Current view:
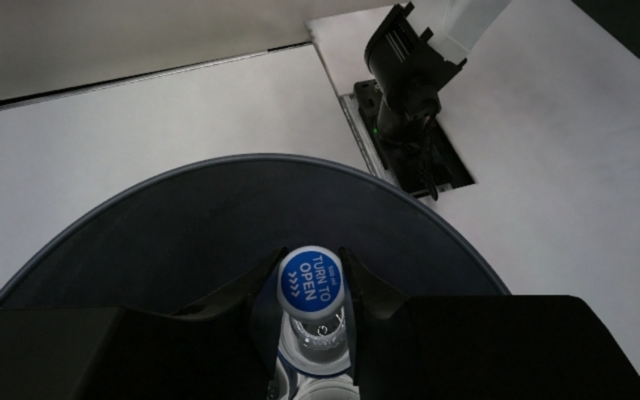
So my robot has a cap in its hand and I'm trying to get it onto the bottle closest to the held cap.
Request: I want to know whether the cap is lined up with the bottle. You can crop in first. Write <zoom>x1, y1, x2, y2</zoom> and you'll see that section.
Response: <zoom>250, 200, 440, 390</zoom>
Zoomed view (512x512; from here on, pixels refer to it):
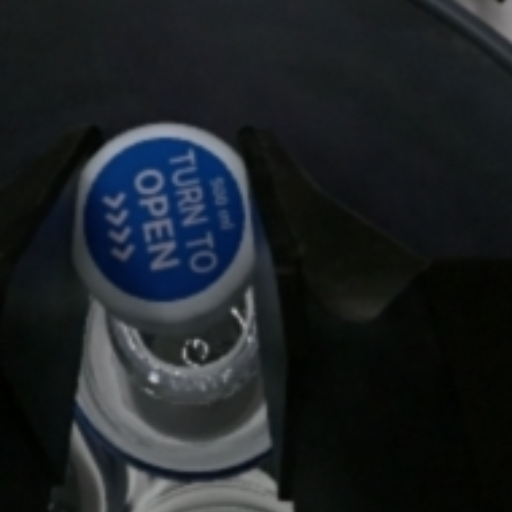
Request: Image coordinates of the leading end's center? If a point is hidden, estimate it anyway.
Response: (170, 236)
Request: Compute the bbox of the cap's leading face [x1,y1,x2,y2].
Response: [79, 147, 262, 335]
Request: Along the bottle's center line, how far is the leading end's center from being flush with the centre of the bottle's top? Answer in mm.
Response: Can't tell exactly from nearly end-on: roughly 0 to 5 mm. A side view would help.
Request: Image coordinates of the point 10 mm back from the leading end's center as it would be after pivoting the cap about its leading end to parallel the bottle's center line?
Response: (167, 225)
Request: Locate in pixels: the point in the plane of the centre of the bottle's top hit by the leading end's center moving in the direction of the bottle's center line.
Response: (170, 238)
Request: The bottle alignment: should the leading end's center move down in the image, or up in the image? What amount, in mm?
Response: 9.3 mm down
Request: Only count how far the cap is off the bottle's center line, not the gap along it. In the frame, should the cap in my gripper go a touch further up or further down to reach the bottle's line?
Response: down
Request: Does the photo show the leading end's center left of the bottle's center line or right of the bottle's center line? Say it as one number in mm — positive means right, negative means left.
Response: -3.1
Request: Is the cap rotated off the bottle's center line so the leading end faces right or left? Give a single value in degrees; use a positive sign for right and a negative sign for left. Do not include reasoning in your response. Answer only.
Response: 1
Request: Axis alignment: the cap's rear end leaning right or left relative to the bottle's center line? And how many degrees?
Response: 1 deg left
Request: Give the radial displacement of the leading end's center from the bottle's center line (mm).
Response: 9.8
